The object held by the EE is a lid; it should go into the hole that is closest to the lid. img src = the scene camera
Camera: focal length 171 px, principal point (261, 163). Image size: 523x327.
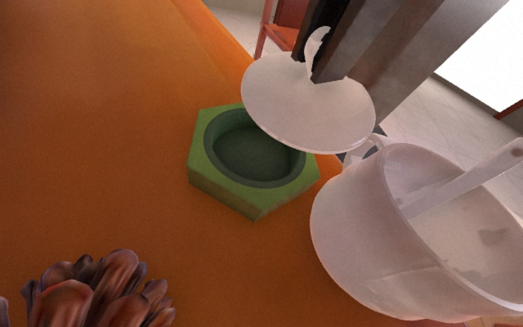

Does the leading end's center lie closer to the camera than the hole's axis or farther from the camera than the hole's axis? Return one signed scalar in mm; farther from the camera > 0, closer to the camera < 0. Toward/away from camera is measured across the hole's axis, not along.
-7.6
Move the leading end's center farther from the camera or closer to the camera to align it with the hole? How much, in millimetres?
Farther, 7.6 mm
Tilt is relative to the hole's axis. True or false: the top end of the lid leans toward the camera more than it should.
True
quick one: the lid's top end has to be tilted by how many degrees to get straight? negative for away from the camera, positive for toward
-9°
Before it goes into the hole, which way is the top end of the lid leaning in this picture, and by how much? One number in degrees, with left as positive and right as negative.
3°
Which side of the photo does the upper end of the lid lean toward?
The left.
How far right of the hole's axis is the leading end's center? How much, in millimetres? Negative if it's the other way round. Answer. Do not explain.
19.0
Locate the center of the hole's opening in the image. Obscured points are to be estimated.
(258, 141)
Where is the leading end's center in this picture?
(308, 97)
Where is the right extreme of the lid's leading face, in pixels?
(371, 122)
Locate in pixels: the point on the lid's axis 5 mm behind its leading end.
(311, 90)
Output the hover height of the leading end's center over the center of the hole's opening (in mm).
55.7 mm
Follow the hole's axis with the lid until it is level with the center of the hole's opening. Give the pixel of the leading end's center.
(276, 157)
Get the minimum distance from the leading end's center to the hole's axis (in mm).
20.5 mm
